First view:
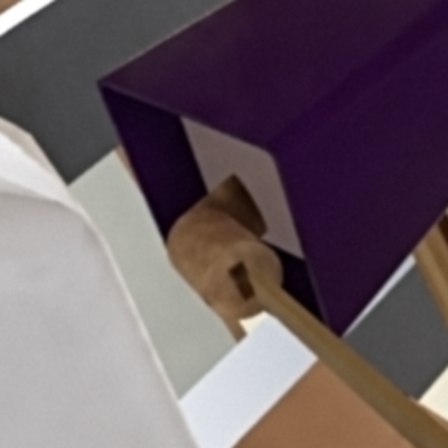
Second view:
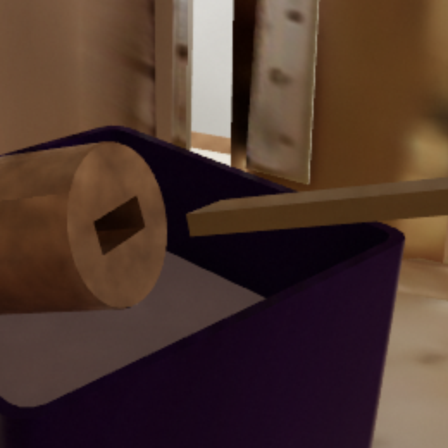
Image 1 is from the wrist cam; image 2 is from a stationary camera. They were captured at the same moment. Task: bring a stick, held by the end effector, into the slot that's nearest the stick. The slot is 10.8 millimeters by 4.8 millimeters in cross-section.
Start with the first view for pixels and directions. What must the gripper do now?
Roll the stick 8° counterclockwise, as seen from its tail end. Move the stick 3 mm down in the image. Then guide it straight in.
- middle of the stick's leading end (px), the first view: (258, 285)
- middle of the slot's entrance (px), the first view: (243, 281)
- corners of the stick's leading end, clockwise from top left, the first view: (247, 273), (257, 268), (269, 297), (259, 302)
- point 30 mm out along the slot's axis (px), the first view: (287, 320)
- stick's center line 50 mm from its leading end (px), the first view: (346, 364)
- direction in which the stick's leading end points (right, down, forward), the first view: [-0.47, -0.26, 0.84]
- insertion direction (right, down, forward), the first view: [-0.46, -0.25, 0.85]
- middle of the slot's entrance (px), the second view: (120, 224)
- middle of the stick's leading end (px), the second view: (206, 217)
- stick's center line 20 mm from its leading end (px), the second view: (341, 205)
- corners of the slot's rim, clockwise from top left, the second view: (93, 222), (136, 195), (145, 227), (102, 255)
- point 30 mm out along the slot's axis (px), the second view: (318, 206)
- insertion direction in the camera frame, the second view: [-0.86, 0.10, 0.50]
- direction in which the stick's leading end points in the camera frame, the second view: [-0.85, 0.10, 0.51]
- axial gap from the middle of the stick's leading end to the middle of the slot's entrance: 12 mm
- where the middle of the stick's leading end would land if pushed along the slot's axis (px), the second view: (133, 224)
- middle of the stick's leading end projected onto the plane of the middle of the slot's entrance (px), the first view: (242, 271)
